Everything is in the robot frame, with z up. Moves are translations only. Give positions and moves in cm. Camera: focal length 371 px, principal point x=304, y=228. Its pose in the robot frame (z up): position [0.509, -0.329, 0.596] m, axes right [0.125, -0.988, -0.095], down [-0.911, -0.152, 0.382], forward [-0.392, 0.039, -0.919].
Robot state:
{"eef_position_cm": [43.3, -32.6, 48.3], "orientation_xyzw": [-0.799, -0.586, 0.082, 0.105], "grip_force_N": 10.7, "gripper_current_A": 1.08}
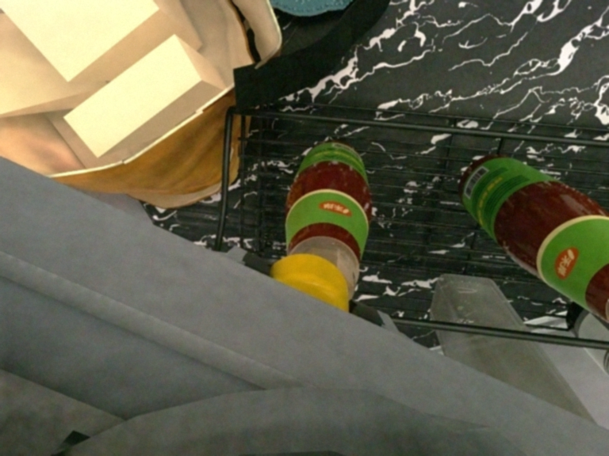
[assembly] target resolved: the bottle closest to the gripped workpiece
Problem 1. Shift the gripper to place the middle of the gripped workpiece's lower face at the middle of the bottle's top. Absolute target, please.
[43.1, -33.1, 48.0]
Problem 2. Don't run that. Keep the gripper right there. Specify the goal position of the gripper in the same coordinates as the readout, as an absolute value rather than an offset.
[43.3, -32.6, 48.3]
